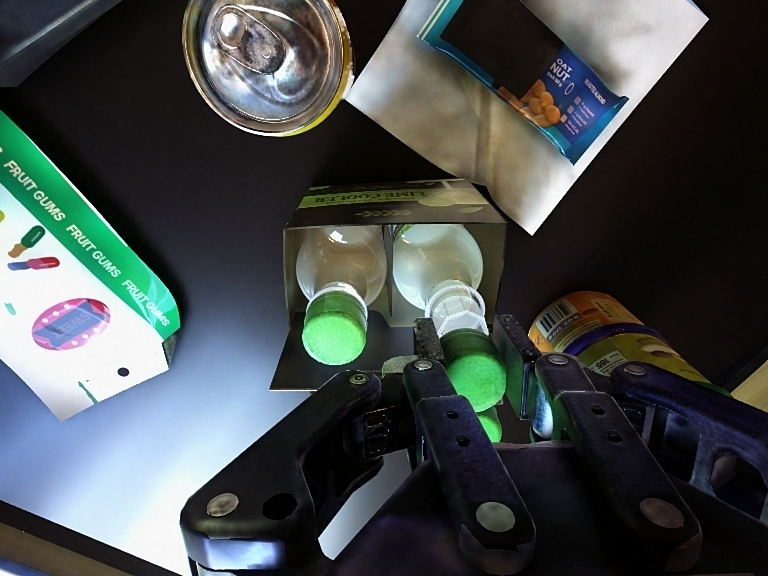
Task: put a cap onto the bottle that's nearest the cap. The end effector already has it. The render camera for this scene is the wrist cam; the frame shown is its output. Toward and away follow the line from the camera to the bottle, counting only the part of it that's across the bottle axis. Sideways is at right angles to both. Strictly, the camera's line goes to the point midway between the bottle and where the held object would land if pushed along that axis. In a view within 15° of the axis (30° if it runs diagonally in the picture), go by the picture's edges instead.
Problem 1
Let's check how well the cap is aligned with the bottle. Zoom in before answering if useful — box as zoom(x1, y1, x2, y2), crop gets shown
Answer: zoom(400, 260, 550, 410)
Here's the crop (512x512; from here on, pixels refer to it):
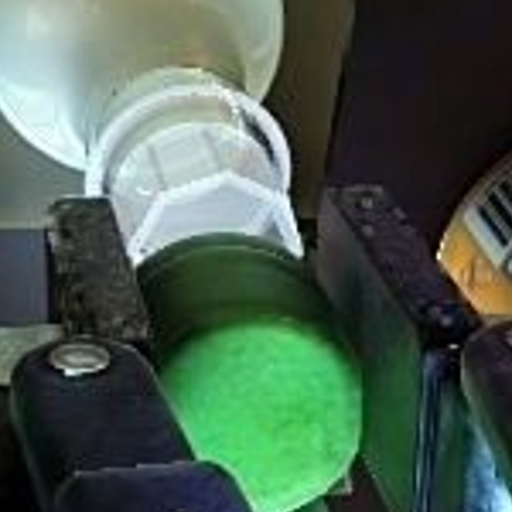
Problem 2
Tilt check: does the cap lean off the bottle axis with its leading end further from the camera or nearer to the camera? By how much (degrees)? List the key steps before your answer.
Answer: If it were straight, the cap would be seen about 36° from end-on
It's seen about 29° from end-on
Its rear end leans 36 - 29 = 7° nearer to the camera, so its leading end points further from the camera
Answer: Further, 7°
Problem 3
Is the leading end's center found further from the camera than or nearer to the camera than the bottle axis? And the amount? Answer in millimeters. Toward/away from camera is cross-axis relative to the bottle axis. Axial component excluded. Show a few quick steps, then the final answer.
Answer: Leading end at (216, 338), bottle at (215, 249)
Gap along the axis ≈ 13.0 mm
Pushed straight on, it lands at (194, 276)
Its miss has a component of 18.8 px further from the camera
Scale that way ≈ 7.2 px/mm
Offset = 18.8 / 7.2 = 2.6 mm
Answer: Further, 2.6 mm
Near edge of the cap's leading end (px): (179, 238)
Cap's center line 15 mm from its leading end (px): (242, 406)
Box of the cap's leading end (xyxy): [100, 231, 333, 441]
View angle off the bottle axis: 33°
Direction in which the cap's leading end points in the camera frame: [-0.01, -0.31, 0.95]
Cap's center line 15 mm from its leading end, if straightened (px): (246, 421)
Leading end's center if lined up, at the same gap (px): (239, 309)
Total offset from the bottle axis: 4.3 mm
